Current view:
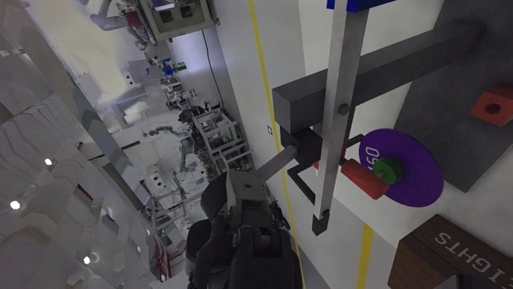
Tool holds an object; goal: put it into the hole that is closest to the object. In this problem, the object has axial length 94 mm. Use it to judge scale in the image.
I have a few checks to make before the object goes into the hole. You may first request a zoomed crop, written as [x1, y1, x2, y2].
[240, 100, 340, 200]
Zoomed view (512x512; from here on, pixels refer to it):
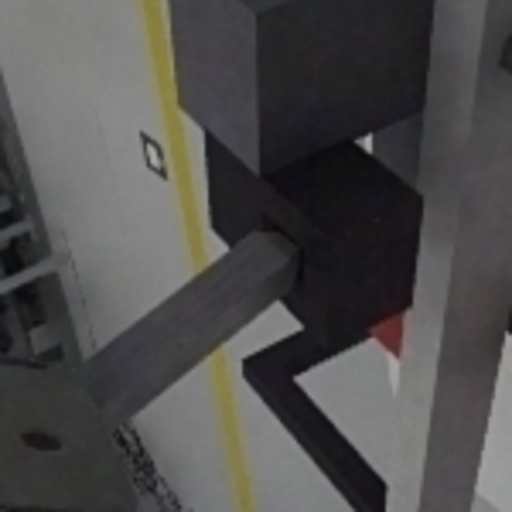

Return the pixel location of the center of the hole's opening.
(282, 254)

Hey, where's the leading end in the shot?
(288, 247)

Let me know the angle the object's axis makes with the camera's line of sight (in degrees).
65

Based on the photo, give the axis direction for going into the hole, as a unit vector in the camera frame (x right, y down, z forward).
[0.89, -0.39, 0.25]

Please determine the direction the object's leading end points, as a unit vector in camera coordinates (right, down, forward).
[0.78, -0.56, 0.29]

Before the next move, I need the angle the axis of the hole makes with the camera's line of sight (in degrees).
66

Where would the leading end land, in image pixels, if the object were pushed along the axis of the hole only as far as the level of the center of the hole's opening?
(300, 242)

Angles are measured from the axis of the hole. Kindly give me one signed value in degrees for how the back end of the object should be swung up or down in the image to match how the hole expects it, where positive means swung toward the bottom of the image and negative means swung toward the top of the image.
-12°

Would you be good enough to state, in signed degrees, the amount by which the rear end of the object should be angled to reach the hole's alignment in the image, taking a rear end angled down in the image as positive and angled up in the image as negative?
-12°

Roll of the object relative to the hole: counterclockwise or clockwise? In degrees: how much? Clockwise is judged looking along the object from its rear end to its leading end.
Unclear from this view: probably between 16° clockwise and 16° counterclockwise. A closer look or another angle would help.

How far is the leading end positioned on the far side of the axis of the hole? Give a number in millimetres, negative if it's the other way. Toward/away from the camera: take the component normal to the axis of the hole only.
-9

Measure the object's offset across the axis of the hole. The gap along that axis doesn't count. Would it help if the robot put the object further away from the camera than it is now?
Yes

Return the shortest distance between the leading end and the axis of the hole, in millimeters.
9
